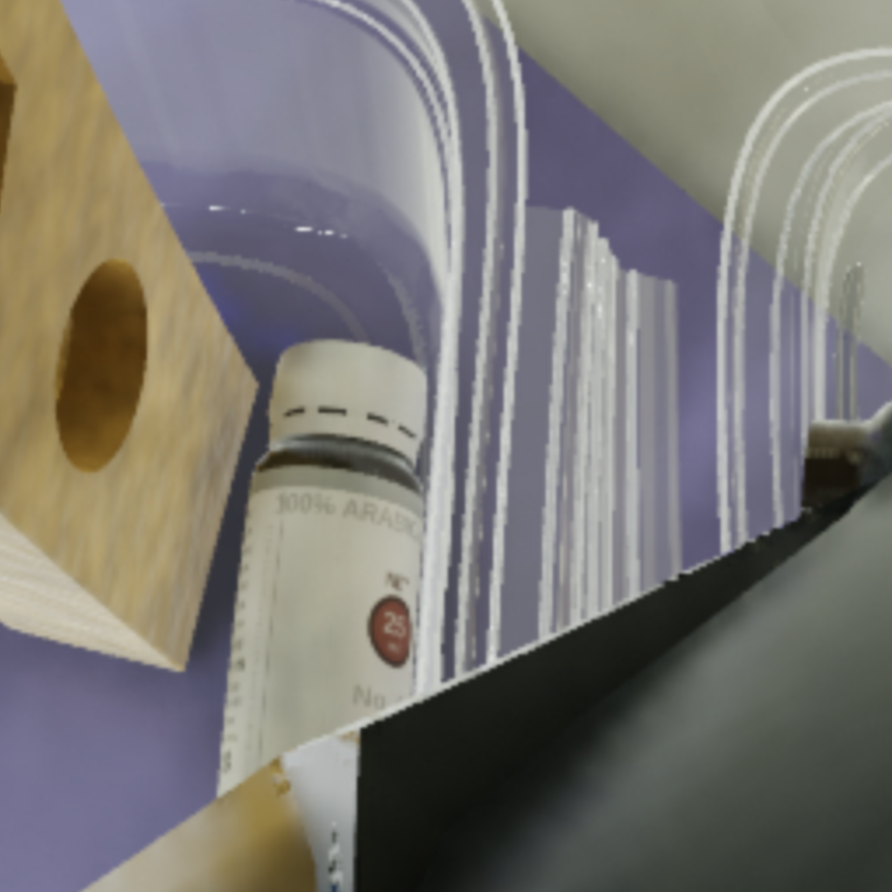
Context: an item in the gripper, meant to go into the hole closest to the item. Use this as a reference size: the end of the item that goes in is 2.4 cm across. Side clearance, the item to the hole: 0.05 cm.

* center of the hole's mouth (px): [104, 365]
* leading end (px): [809, 501]
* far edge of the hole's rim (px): [144, 374]
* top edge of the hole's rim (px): [123, 258]
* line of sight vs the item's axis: 85°
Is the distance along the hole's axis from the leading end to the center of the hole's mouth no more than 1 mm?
no
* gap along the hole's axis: 82.3 mm
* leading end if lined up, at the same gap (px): [812, 483]
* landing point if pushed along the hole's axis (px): [116, 385]
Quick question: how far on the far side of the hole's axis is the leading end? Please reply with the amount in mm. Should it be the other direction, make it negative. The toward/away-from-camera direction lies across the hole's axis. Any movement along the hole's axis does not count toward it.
4.5
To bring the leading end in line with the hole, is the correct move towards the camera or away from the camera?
towards
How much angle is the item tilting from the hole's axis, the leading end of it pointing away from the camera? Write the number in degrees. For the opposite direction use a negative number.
7
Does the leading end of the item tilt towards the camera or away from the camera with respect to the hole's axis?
away
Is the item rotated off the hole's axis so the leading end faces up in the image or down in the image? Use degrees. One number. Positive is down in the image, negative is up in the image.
4
